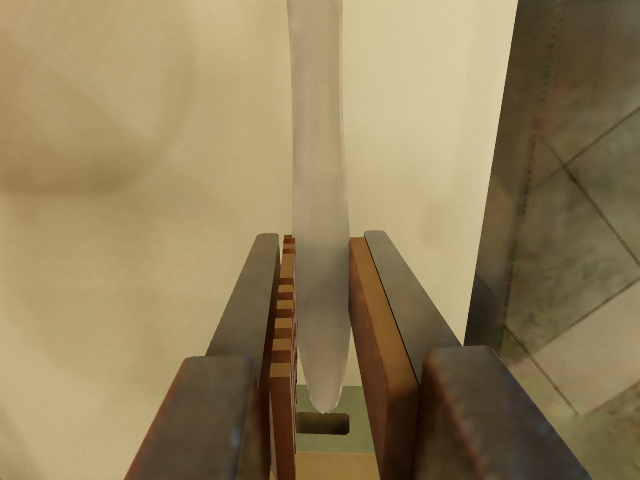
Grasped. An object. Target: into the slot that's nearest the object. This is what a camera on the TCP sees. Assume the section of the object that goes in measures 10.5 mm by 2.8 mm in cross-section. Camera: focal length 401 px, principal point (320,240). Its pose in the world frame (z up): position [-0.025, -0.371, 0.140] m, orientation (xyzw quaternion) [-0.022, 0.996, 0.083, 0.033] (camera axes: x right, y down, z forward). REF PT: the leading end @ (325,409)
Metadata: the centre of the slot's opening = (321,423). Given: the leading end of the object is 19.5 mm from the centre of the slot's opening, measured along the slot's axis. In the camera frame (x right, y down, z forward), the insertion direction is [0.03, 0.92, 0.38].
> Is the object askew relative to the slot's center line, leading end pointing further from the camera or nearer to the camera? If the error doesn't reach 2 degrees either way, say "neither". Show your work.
If it were straight, the object would be seen about 44° from end-on
It's seen about 49° from end-on
Its rear end leans 49 - 44 = 5° further from the camera, so its leading end points nearer to the camera
So: Nearer

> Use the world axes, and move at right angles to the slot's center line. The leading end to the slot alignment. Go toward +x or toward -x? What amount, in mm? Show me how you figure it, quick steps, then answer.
Move to the right ≈ -1.0 mm, along [-0.99, -0.07, -0.08]
Move further from the camera ≈ 14.6 mm, along [0.09, -0.22, -0.97]
x: -1.0 × -0.99 + 14.6 × 0.09 = 2.3 mm
So: 2.3 mm +x

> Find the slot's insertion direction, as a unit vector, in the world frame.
[-0.05, 0.97, -0.23]

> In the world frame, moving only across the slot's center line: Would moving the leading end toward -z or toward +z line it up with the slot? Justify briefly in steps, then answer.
Move to the right ≈ -1.0 mm, along [-0.99, -0.07, -0.08]
Move further from the camera ≈ 14.6 mm, along [0.09, -0.22, -0.97]
z: -1.0 × -0.08 + 14.6 × -0.97 = -14.1 mm
So: -z

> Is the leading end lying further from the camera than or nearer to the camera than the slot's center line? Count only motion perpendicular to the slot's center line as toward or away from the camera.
Nearer

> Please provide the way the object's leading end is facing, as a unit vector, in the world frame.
[-0.05, 0.99, -0.14]

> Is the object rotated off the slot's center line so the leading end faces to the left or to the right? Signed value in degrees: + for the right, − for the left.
0

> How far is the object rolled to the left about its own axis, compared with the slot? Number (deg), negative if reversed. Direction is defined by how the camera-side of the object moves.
-8

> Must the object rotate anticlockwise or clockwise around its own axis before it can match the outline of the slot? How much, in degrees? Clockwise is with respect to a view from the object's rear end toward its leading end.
8 degrees clockwise
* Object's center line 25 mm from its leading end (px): (322,301)
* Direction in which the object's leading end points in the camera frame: [0.03, 0.95, 0.30]
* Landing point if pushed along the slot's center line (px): (327,474)
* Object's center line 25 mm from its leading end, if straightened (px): (322,307)
